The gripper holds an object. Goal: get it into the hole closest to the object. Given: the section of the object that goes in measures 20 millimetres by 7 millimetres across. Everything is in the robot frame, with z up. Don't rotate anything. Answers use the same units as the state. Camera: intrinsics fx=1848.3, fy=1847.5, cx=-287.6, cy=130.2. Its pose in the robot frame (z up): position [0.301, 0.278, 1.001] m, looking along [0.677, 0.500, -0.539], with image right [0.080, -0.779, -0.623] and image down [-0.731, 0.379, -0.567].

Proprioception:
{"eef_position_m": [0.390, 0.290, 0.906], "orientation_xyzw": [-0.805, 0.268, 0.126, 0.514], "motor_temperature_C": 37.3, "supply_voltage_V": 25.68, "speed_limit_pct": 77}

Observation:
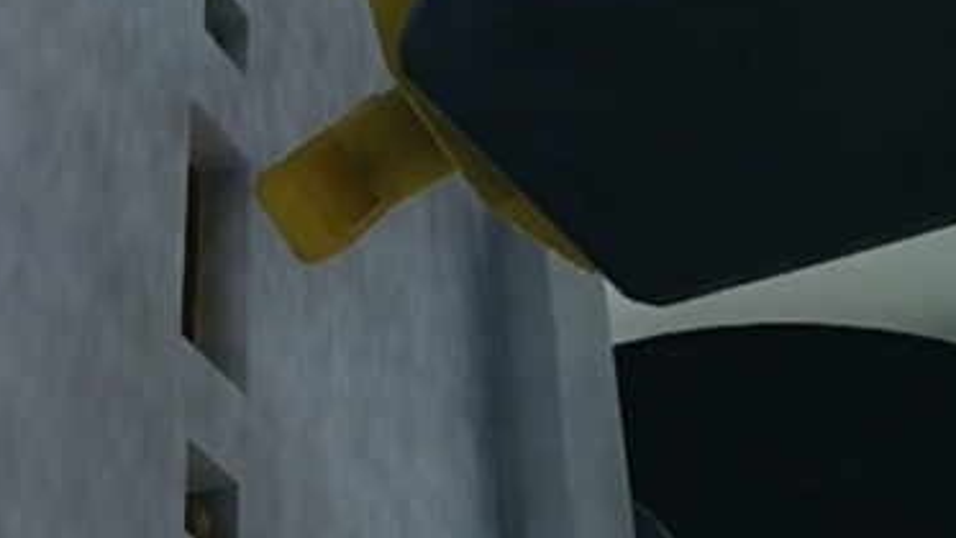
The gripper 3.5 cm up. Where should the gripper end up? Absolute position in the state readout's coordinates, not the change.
[0.390, 0.290, 0.941]
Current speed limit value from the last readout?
77%
